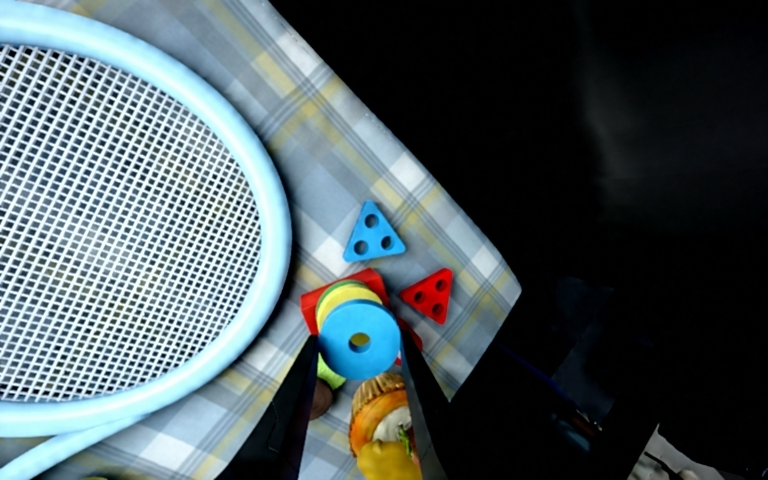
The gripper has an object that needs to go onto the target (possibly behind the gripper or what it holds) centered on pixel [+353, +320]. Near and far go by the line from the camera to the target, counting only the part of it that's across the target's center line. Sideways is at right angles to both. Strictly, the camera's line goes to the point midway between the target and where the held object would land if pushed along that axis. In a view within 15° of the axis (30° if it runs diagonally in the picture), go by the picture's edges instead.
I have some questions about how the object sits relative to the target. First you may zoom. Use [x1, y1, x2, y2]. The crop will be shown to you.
[260, 240, 430, 410]
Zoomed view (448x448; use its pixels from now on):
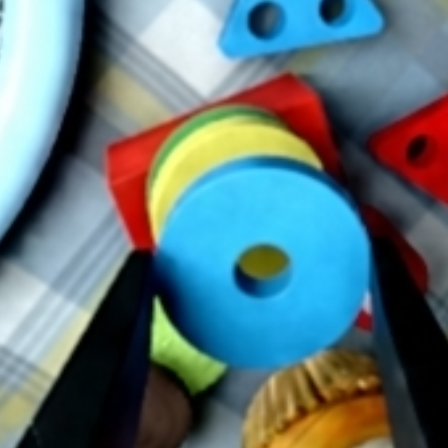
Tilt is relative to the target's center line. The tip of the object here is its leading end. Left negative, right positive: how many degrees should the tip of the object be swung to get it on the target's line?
-13°
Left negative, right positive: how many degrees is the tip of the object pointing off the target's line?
13°
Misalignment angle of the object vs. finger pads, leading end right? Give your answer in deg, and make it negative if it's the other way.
0
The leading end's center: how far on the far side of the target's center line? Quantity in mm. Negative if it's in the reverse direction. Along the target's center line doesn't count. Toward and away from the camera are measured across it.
-2
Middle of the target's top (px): [245, 211]
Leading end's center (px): [264, 251]
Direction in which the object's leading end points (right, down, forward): [-0.07, -0.16, 0.98]
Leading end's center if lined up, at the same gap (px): [267, 259]
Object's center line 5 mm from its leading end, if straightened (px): [269, 263]
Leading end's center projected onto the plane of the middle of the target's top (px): [242, 204]
